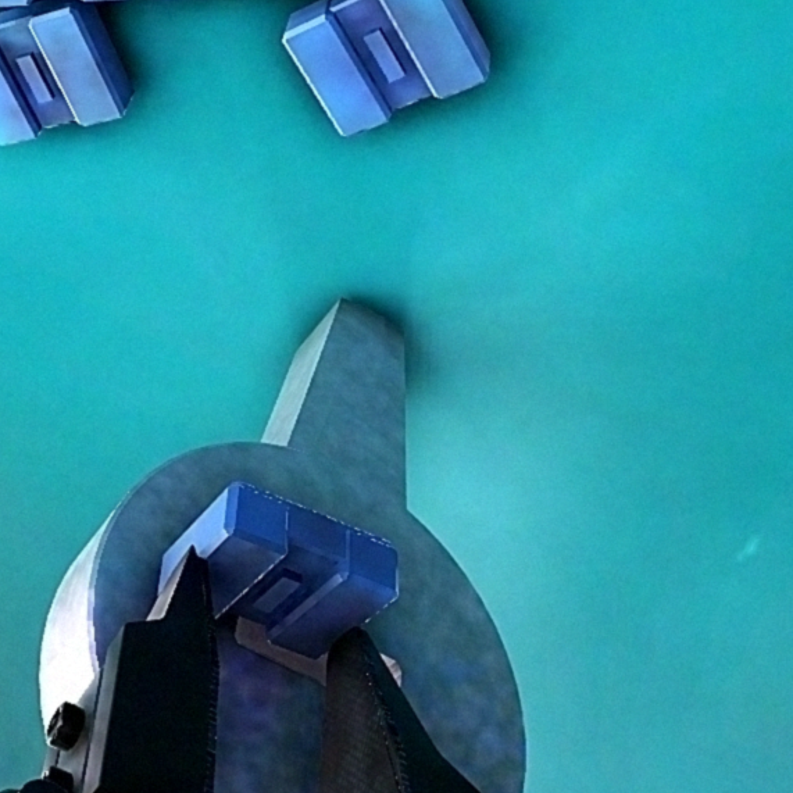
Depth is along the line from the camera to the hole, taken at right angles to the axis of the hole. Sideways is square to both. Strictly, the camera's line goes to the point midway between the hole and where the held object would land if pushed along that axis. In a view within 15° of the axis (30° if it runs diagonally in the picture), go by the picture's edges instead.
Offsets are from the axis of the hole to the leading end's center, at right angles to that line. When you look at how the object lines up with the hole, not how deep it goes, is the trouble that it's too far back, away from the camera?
No
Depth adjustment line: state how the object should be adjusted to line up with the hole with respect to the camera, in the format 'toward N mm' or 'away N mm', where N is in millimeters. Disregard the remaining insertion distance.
away 7.5 mm
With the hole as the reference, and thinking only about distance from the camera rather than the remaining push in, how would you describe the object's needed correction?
Further from the camera
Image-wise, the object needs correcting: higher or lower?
Lower
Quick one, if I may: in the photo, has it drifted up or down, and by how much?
Up, 13.8 mm
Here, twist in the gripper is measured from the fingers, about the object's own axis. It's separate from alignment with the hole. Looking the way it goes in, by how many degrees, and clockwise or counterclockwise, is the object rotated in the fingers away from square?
It's rotated 7° counterclockwise away from square.
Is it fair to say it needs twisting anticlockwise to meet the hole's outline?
No
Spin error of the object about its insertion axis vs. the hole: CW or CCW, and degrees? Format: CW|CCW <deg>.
CCW 7
